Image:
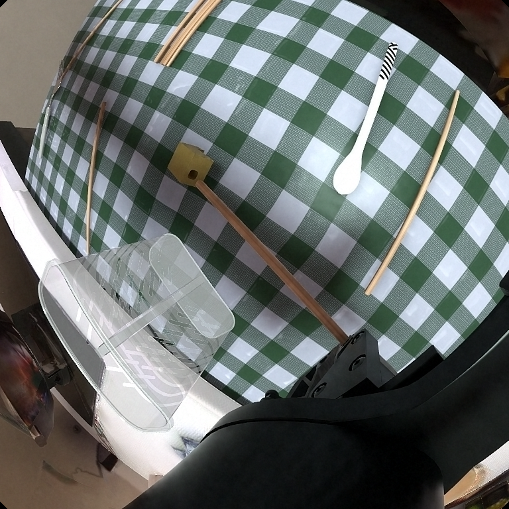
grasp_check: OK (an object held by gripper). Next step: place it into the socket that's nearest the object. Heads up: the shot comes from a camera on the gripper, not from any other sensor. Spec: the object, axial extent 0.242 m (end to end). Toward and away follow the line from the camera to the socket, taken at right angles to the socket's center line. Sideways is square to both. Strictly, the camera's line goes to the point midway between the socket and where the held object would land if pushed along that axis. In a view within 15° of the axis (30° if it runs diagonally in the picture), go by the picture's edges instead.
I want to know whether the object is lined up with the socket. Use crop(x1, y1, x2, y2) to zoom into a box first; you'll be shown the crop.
crop(150, 150, 250, 250)
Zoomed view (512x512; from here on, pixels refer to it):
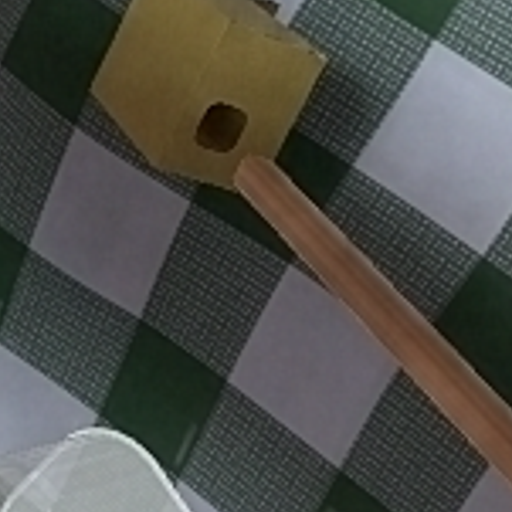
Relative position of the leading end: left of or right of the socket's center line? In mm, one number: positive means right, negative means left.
-1.4
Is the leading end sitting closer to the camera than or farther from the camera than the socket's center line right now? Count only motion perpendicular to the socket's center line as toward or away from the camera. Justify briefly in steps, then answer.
Leading end at (249, 168), socket at (221, 128)
Gap along the axis ≈ 20.8 mm
Pushed straight in, it lands at (202, 120)
Its miss has a component of 18.7 px closer to the camera
Scale that way ≈ 4.74 px/mm
Offset = 18.7 / 4.74 = 3.9 mm
=> Closer
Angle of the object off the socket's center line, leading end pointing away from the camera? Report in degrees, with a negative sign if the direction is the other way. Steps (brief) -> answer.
If it were straight, the object would be seen about 35° from end-on
It's seen about 47° from end-on
Its back end leans 47 - 35 = 12° farther from the camera, so its leading end points closer to the camera
=> -12
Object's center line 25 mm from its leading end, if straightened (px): (317, 238)
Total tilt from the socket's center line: 12 deg
